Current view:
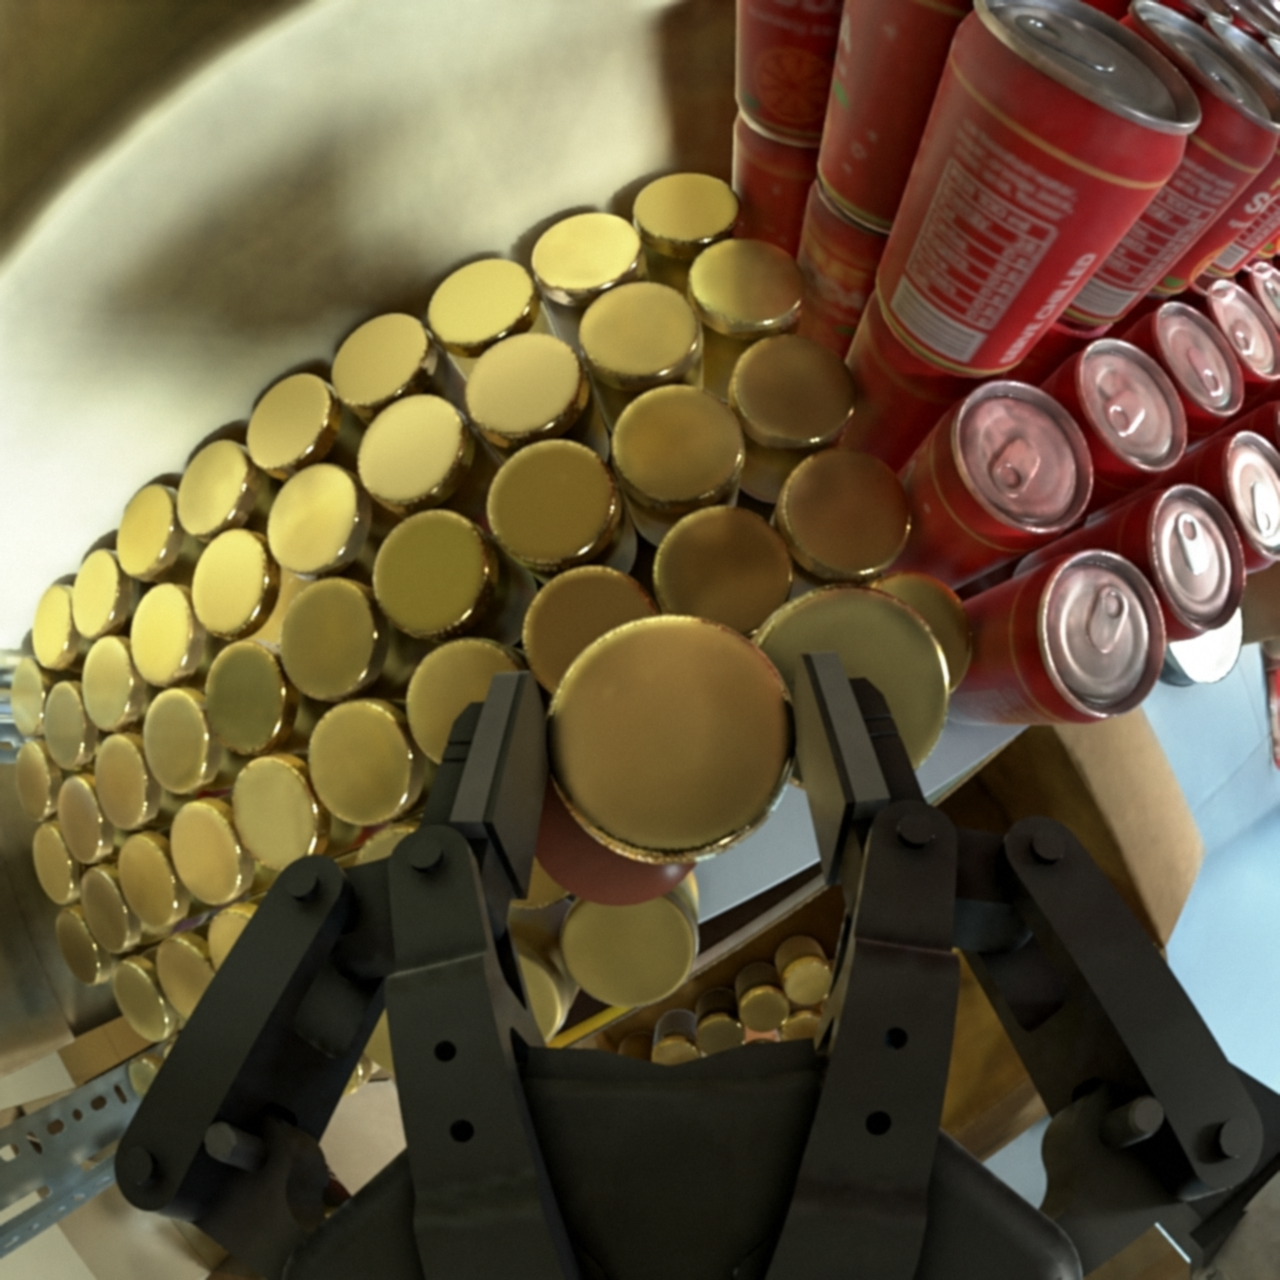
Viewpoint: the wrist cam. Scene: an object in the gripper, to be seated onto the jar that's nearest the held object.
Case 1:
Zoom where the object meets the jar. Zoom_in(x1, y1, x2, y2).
zoom_in(250, 350, 880, 980)
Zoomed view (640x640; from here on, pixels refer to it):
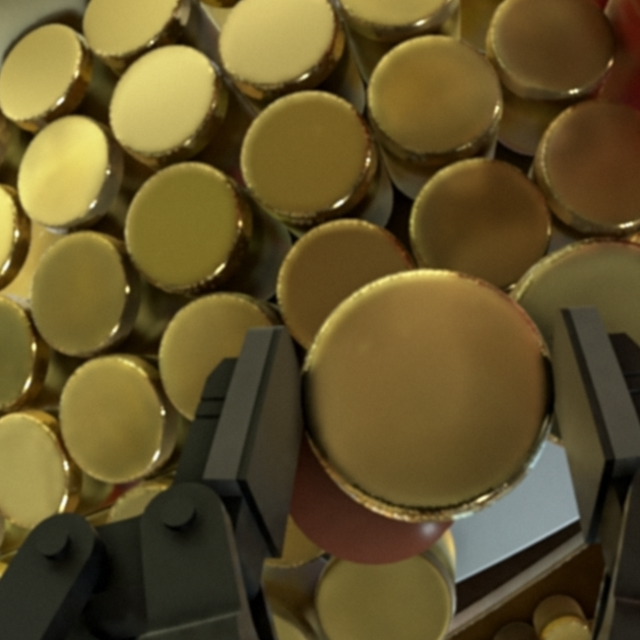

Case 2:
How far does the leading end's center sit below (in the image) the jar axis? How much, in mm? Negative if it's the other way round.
-18.3

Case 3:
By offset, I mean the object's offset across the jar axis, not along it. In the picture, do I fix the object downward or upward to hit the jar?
Fix it downward in the picture.
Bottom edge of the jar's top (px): (370, 566)

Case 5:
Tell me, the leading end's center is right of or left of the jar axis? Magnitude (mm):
Right, 13.6 mm

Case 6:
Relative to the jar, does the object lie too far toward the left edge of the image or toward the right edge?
It lies too far toward the right edge.
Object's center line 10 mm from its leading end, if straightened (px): (426, 400)

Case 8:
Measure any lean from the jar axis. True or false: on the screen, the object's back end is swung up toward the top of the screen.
True

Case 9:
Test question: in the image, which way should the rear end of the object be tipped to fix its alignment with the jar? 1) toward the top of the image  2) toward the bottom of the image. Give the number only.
2
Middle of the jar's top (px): (370, 475)
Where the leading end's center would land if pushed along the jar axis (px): (430, 395)
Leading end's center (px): (428, 397)
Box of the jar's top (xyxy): [278, 381, 465, 564]
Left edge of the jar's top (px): (276, 471)
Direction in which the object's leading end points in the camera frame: [0.09, 0.39, 0.92]
